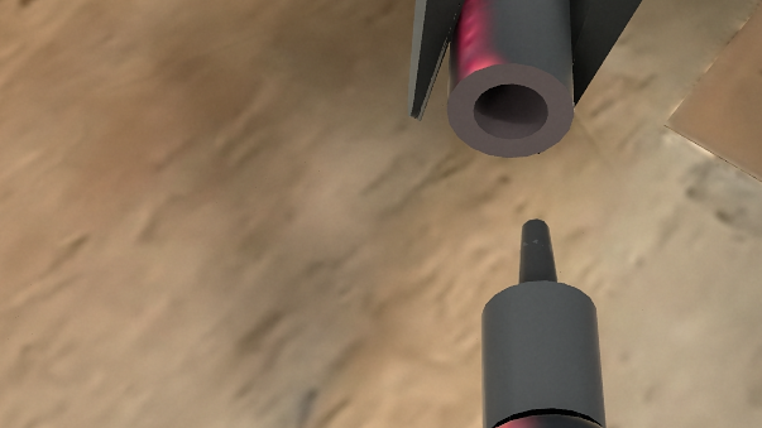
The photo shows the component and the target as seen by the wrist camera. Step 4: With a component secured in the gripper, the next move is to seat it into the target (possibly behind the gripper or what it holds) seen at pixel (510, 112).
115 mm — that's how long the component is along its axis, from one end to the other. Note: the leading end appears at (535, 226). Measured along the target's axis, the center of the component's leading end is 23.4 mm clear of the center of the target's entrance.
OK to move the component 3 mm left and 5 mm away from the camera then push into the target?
Yes. It's already straight, so go ahead.
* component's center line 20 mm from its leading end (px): (542, 379)
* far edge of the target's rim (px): (511, 139)
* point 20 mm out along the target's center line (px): (510, 232)
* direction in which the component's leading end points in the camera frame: [-0.08, -0.73, 0.68]
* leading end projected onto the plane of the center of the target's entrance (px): (533, 82)
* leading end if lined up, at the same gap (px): (510, 255)
